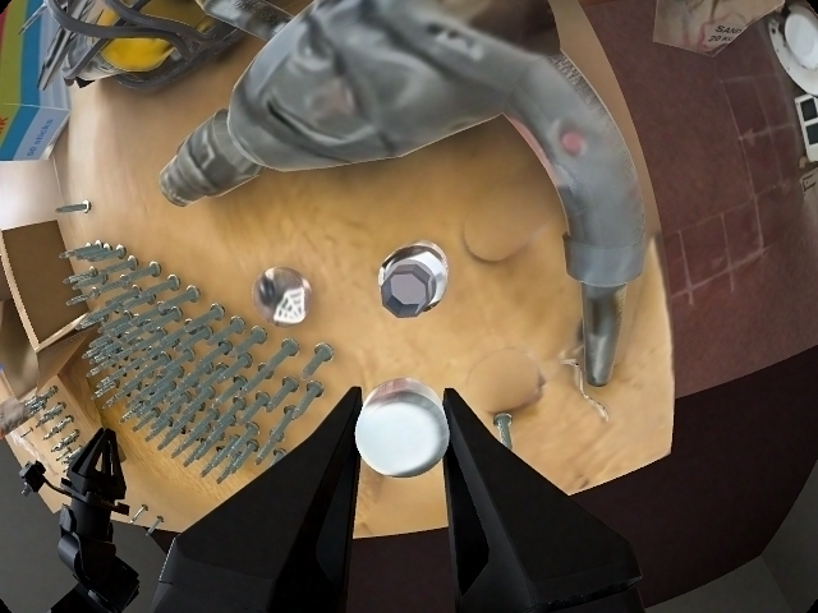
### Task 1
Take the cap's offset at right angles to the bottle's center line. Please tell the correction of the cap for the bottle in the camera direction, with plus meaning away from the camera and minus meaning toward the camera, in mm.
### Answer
-26 mm
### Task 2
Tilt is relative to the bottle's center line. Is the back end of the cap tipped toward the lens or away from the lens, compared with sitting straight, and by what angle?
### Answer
Toward the lens, 19.8°
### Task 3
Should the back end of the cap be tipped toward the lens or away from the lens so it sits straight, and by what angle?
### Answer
Away from the lens, 19.8°
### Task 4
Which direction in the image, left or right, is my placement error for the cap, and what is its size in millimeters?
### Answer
Right, 14 mm
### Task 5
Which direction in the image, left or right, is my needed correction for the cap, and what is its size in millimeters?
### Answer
Left, 14 mm
